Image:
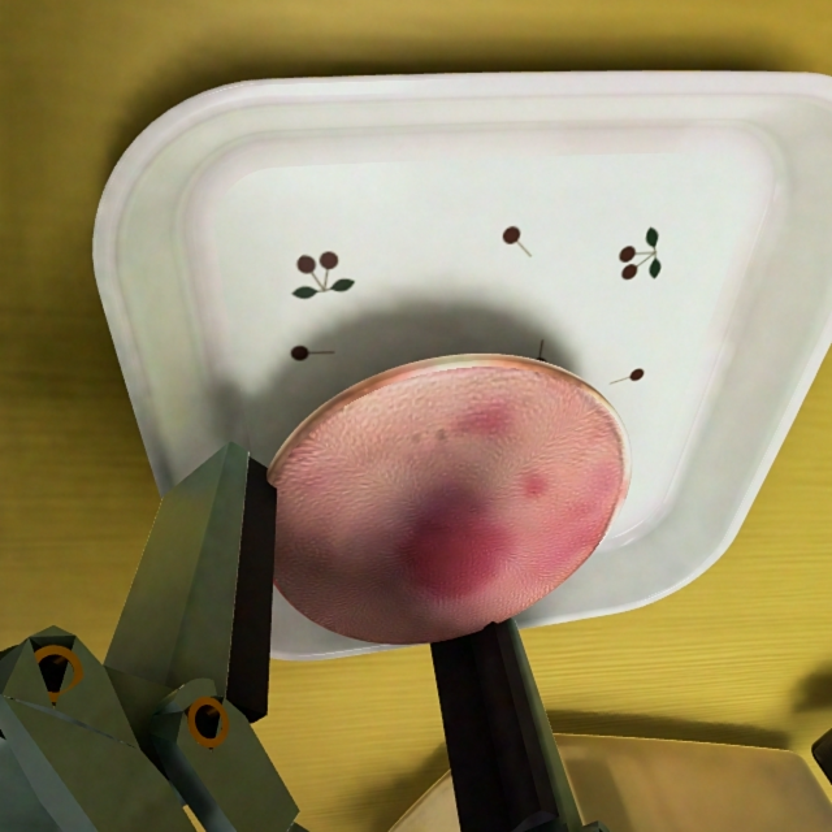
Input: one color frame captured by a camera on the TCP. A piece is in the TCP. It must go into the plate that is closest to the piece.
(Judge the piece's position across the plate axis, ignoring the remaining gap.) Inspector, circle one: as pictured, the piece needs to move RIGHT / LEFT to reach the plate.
Right
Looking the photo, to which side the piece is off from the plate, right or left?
Left
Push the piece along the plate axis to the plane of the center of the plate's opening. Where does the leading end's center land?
(441, 493)
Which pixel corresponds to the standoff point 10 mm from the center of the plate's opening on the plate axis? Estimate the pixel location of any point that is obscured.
(517, 474)
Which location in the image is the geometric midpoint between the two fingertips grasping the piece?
(362, 528)
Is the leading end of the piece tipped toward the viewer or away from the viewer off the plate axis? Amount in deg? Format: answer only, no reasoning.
Away, 1°
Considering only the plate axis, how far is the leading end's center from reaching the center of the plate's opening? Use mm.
7 mm
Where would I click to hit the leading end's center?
(448, 515)
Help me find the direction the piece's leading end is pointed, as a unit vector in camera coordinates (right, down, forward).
[-0.21, -0.58, 0.79]
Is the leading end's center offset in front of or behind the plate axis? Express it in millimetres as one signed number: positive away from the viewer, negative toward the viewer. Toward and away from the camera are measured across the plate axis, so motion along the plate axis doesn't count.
+8
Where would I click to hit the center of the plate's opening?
(504, 444)
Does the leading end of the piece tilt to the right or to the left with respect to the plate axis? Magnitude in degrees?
Left, 2°
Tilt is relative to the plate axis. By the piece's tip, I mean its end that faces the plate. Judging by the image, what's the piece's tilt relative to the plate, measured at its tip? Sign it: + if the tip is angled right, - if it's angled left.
-2°
